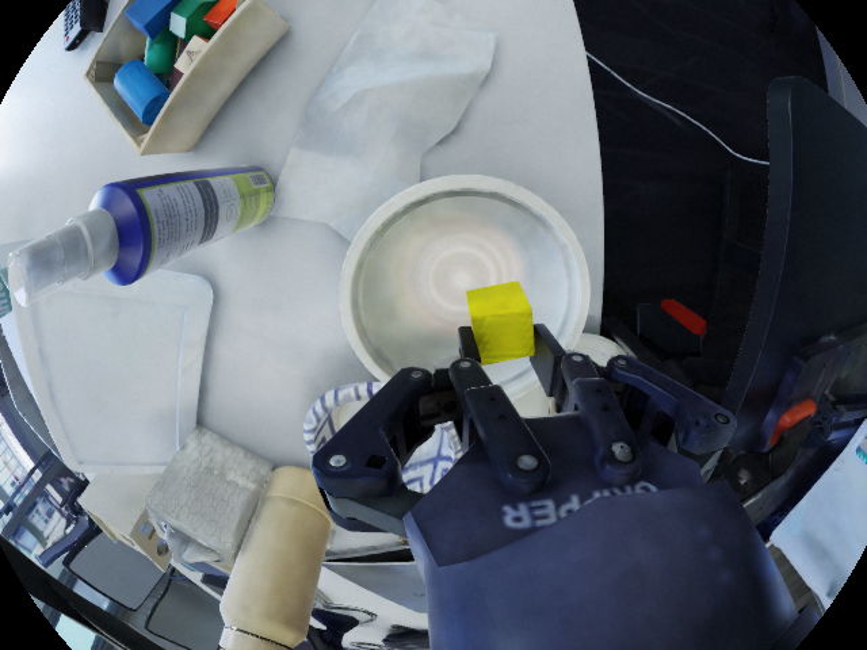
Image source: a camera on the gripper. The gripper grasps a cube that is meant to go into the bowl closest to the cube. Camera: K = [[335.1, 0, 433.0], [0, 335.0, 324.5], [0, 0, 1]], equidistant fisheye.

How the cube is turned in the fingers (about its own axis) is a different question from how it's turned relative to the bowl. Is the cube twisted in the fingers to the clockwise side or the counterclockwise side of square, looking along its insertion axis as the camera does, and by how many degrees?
the counterclockwise side, 11 degrees
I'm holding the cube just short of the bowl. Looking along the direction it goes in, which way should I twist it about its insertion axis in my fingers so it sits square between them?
Clockwise
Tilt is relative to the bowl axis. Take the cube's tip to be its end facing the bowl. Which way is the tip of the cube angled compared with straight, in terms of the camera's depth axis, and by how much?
Toward the camera, 7°
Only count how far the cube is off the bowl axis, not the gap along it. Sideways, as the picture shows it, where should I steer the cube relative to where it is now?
Further left
